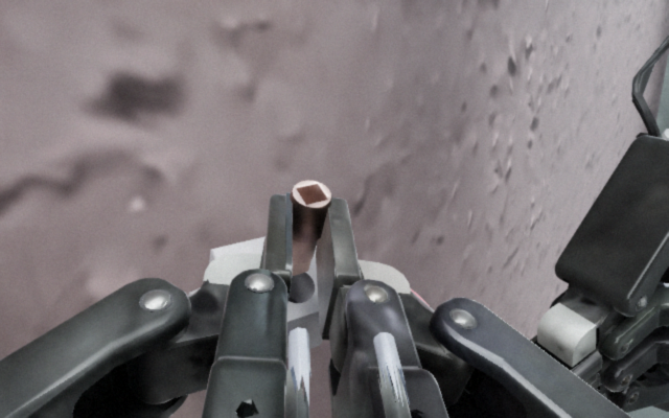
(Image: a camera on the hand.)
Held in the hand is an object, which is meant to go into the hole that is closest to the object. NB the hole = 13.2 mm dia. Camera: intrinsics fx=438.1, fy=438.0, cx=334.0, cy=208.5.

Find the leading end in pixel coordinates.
(296, 267)

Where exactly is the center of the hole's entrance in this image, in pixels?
(296, 285)

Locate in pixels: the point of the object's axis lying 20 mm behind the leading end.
(305, 227)

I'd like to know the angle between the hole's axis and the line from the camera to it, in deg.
31

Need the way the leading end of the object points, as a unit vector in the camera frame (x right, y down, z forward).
[-0.19, 0.70, 0.69]

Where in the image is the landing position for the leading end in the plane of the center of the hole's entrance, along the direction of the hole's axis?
(292, 278)

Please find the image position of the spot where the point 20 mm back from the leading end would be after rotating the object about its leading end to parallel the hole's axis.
(310, 232)

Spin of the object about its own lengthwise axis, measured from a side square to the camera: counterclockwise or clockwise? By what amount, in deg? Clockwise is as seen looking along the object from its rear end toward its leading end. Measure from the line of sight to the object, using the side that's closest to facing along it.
34° counterclockwise

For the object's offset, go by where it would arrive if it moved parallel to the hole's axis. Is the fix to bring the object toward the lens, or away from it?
Toward the lens, 2.2 mm.

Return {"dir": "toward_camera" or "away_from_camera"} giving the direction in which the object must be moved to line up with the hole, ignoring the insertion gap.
{"dir": "toward_camera"}

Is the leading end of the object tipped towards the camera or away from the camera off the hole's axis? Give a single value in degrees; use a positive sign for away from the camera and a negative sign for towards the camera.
-3

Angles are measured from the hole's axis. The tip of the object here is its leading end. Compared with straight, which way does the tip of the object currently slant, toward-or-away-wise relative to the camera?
Toward the camera

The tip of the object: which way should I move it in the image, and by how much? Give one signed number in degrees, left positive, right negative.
6°

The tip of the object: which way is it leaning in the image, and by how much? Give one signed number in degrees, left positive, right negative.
-6°
